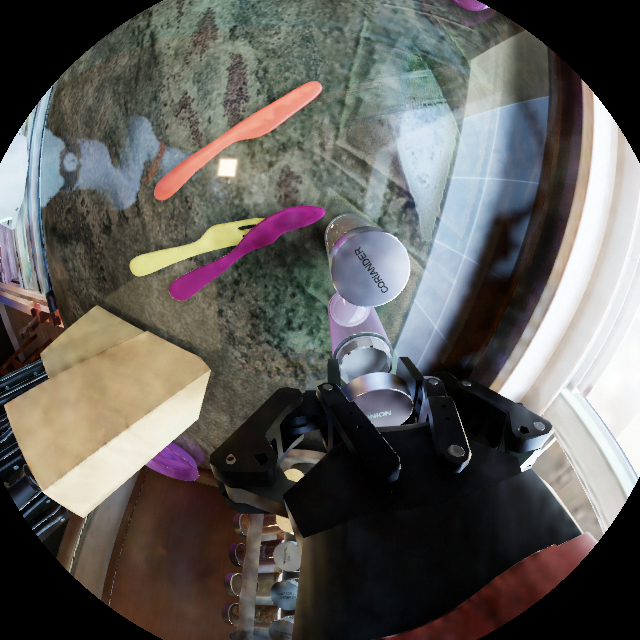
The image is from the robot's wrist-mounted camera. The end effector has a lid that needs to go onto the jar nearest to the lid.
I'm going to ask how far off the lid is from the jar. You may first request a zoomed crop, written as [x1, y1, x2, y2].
[330, 320, 460, 450]
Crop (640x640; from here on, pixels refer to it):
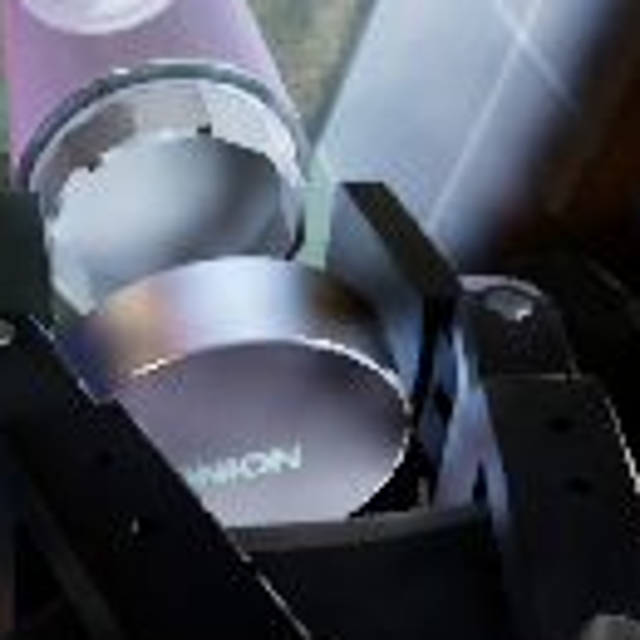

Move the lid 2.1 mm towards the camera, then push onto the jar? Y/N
Yes. It's already straight, so go ahead.
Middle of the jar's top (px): (176, 236)
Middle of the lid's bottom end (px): (213, 385)
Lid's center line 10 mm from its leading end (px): (227, 449)
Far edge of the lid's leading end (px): (236, 483)
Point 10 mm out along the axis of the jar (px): (188, 286)
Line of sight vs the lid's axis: 50.6 degrees
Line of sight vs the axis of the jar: 42.8 degrees
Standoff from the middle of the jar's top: 25.8 mm
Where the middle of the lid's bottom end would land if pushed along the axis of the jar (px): (179, 247)
